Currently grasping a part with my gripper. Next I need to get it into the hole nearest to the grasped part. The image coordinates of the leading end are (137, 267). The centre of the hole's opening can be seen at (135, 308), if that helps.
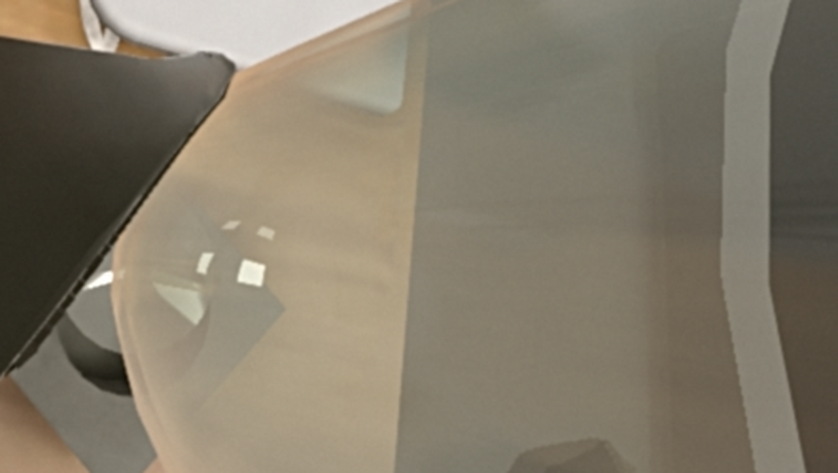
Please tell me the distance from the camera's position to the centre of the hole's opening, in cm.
23.7 cm
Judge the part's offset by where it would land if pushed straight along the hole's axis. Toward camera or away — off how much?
6.1 mm toward the camera.
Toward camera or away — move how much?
6.1 mm away from the camera.
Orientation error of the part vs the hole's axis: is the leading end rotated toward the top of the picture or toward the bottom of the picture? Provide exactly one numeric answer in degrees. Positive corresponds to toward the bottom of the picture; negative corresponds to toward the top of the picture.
-1
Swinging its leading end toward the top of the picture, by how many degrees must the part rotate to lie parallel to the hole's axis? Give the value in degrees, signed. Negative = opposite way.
-1
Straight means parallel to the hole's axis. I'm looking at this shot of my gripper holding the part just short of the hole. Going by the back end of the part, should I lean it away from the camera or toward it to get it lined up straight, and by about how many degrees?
Away from the camera, 3°
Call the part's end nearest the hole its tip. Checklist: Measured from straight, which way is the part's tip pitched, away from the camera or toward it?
The tip is pitched 3° away from the camera.
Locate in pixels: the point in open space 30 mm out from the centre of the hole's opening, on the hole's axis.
(162, 316)
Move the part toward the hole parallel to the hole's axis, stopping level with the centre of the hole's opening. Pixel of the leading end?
(127, 267)
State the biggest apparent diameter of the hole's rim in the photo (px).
171 px
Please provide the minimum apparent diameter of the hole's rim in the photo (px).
154 px
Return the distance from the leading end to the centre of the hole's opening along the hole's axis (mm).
13.2 mm
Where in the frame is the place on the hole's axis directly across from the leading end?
(146, 312)
